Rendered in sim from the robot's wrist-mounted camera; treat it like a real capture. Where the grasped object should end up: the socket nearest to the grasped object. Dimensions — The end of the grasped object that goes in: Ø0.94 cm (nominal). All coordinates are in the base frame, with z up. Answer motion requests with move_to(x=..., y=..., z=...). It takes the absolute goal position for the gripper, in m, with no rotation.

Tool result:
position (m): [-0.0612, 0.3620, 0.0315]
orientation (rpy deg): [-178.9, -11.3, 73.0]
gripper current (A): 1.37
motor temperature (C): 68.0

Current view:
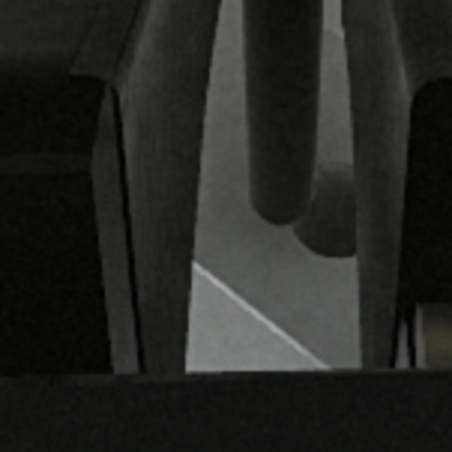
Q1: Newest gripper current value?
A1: 1.37 A
